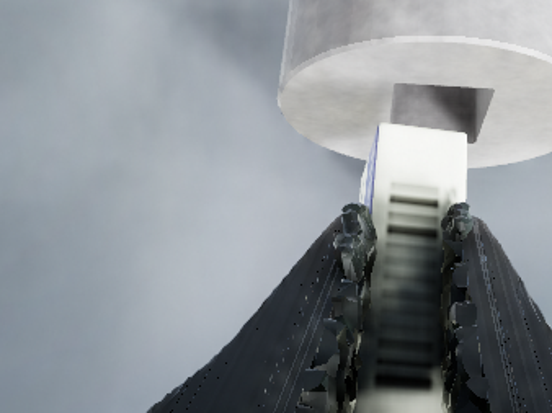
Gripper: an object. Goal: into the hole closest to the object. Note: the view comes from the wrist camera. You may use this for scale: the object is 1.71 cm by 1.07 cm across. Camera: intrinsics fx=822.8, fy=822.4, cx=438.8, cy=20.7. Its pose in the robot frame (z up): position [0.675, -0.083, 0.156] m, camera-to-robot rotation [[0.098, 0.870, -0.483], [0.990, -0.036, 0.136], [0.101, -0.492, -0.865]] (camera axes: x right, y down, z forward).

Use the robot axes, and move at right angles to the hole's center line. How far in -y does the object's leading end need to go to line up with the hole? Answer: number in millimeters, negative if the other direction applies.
-3.7
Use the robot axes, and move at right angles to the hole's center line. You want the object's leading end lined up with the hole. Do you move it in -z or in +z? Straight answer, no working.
-z
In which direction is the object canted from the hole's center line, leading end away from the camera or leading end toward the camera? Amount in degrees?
Away, 3.9°
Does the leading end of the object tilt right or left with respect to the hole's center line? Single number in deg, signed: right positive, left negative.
1.2
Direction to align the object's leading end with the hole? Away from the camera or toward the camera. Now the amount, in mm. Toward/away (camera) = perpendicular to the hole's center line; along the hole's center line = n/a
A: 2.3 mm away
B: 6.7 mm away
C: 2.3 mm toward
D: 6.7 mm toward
B
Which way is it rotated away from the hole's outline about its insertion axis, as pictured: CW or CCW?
CW
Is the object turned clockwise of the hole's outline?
Yes.
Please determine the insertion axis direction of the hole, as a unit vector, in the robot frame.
[-0.99, 0.12, 0.00]
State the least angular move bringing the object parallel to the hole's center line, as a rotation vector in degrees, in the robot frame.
[0, 4, 1]
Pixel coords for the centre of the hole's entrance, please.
(437, 115)
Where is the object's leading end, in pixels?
(411, 155)
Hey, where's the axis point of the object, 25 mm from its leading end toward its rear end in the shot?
(398, 366)
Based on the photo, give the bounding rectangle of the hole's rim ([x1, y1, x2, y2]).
[387, 82, 495, 143]
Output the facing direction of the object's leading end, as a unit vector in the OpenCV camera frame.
[0.04, -0.83, 0.55]
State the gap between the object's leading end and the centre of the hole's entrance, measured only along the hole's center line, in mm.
8.4 mm
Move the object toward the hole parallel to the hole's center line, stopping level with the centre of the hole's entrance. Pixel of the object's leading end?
(414, 94)
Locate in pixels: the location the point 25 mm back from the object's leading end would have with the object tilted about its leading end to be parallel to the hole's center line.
(403, 369)
